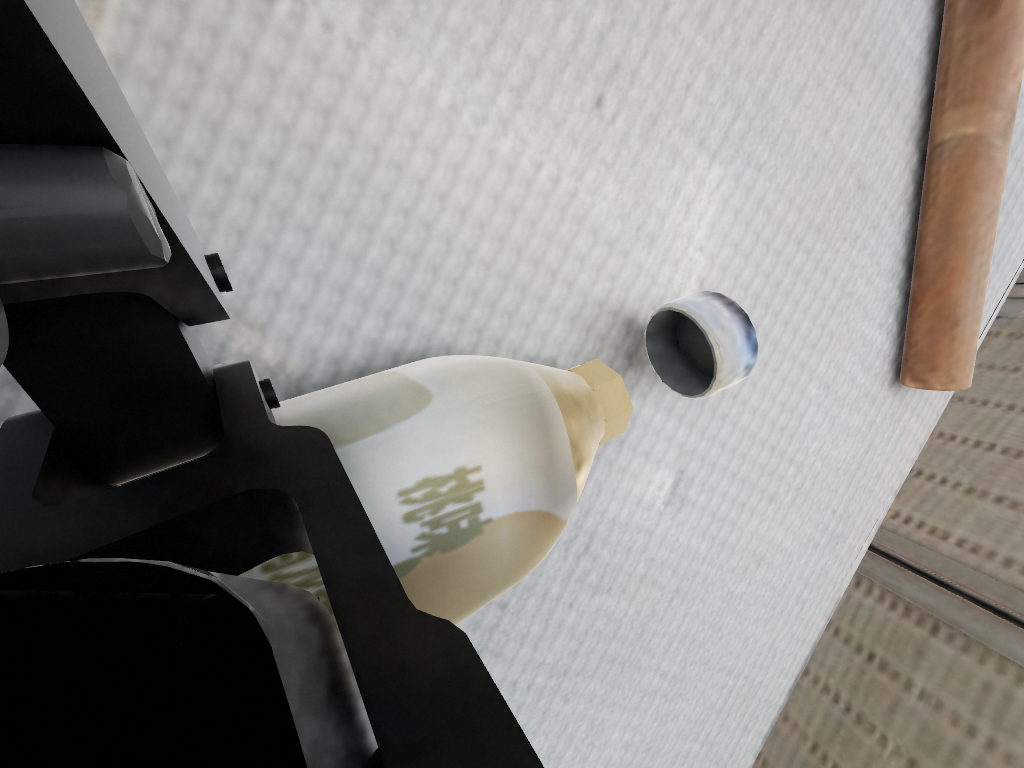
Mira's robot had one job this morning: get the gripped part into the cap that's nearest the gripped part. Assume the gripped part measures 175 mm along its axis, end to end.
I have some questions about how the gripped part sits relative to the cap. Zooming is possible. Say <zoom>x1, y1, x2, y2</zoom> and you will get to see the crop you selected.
<zoom>250, 130, 750, 630</zoom>
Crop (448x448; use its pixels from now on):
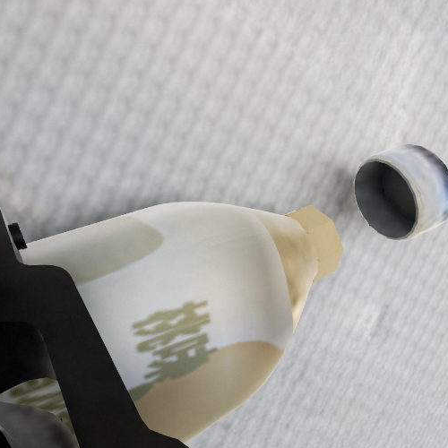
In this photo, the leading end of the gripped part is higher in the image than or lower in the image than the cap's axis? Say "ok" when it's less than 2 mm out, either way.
Lower
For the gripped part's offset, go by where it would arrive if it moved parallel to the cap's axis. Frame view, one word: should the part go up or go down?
up
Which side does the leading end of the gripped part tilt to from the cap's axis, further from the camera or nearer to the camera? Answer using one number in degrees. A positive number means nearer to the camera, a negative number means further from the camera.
-14.8
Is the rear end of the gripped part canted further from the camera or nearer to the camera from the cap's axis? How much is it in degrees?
Nearer, 14.8 degrees
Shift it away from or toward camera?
Toward
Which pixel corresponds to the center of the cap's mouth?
(382, 200)
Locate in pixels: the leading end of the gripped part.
(314, 239)
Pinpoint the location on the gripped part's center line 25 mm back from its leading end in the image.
(267, 260)
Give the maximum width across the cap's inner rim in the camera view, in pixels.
82 px
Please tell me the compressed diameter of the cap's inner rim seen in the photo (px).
54 px
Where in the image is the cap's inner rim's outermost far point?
(360, 210)
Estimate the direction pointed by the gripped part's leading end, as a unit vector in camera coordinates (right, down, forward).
[0.83, -0.31, 0.45]
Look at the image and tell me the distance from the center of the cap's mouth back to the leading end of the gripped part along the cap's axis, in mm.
25.7 mm
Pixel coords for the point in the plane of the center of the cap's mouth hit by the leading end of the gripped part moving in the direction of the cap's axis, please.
(364, 217)
